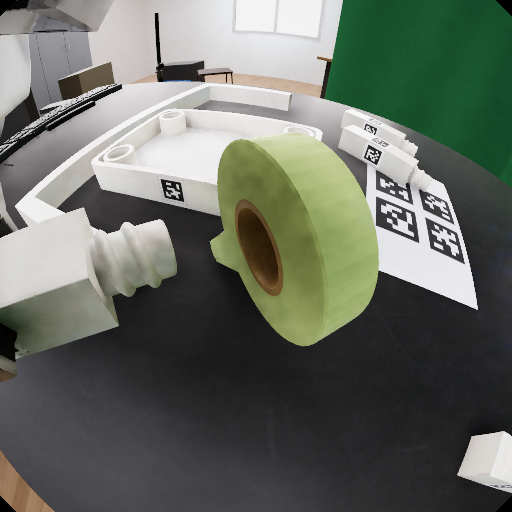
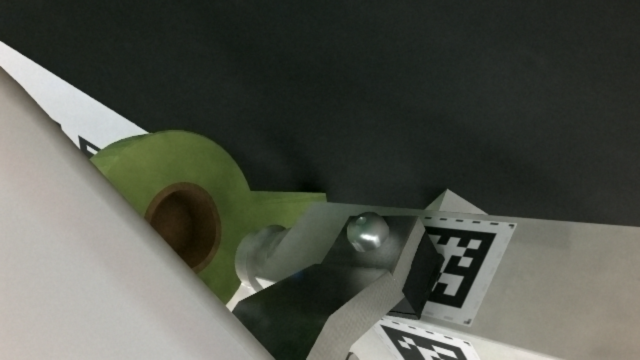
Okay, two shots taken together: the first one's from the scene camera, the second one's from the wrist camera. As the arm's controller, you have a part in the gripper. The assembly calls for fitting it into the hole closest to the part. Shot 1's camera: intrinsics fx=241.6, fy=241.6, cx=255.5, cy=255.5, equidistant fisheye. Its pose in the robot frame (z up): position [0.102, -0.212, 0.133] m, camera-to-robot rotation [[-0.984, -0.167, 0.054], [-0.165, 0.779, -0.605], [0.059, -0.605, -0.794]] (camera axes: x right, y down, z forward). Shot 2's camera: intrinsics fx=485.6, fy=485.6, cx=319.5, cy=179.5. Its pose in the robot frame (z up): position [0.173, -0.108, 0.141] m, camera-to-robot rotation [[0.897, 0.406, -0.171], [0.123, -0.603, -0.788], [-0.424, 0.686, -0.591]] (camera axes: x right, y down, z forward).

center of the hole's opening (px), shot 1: [255, 248]
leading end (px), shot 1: [168, 246]
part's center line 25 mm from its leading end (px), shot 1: [101, 267]
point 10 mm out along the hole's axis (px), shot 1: [228, 259]
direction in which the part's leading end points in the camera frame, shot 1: [0.85, -0.28, 0.45]
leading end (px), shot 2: [257, 258]
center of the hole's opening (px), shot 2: [185, 229]
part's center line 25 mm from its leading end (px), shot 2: [307, 269]
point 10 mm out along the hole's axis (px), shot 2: [202, 230]
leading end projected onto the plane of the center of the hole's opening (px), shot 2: [207, 254]
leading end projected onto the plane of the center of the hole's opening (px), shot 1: [238, 223]

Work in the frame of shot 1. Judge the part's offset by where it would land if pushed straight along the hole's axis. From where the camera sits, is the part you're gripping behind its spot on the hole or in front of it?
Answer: Behind

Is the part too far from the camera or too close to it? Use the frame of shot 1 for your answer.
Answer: Too far from the camera, by 8.8 mm.

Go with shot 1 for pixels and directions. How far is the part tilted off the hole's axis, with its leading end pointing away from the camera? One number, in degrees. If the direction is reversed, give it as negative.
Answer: 8

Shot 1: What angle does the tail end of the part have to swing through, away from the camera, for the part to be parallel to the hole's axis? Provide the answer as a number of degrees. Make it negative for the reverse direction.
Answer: 8
